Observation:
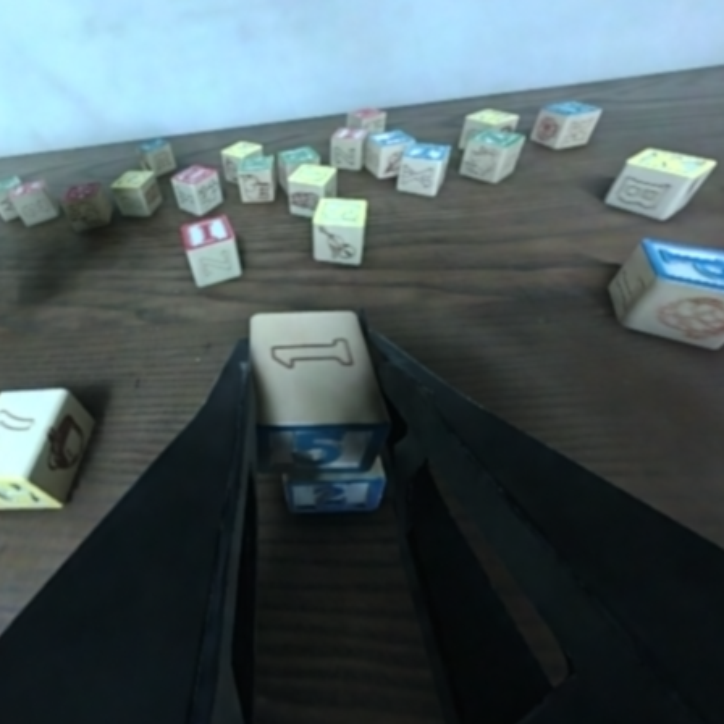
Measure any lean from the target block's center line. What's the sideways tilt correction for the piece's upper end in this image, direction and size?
Left, 4°
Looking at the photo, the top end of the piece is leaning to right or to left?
right
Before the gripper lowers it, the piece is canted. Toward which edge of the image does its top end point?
Right
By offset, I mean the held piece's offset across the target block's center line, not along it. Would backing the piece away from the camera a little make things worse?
No
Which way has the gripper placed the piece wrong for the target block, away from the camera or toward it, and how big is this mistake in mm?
Toward the camera, 2.7 mm.
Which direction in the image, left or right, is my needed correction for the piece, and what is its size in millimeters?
Right, 5.9 mm
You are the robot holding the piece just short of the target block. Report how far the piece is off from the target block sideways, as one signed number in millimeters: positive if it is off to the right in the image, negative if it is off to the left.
-5.9 mm
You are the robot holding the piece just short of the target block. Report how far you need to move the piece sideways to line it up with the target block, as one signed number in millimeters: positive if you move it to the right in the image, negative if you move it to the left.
+5.9 mm
